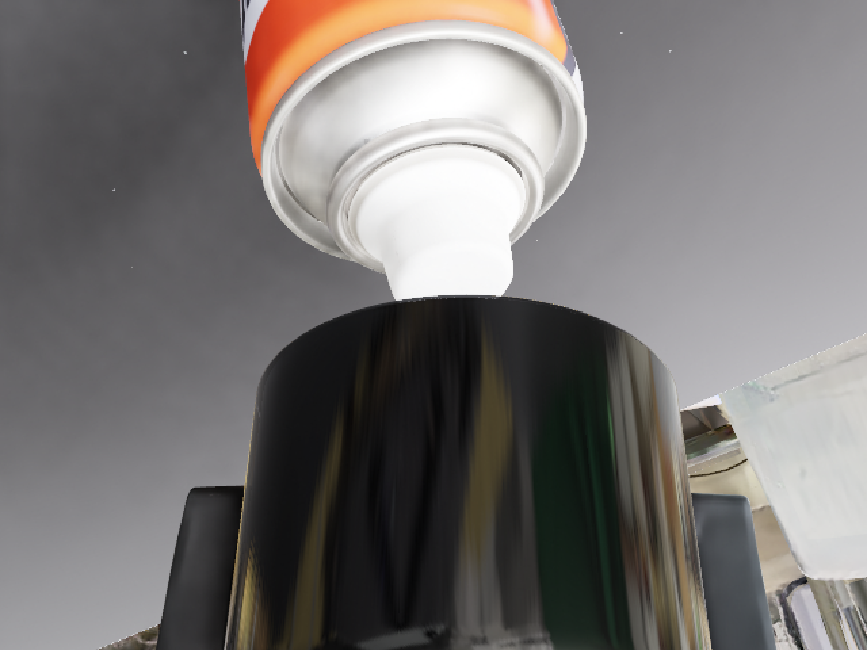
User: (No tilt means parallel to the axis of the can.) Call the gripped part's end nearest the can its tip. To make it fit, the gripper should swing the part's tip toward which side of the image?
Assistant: Left

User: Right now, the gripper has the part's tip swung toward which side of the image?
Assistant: Right

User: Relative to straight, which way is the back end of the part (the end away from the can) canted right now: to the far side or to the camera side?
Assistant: Camera side

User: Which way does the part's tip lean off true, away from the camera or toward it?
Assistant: Away

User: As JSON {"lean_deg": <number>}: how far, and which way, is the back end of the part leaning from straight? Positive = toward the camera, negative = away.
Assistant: {"lean_deg": 3.0}

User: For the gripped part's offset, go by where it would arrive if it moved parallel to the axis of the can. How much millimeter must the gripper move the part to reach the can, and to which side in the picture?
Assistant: 2.2 mm to the right

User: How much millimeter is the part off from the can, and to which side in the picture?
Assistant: 2.2 mm to the left

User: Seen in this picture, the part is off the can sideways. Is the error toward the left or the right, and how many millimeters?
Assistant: Toward the left, 2.2 mm
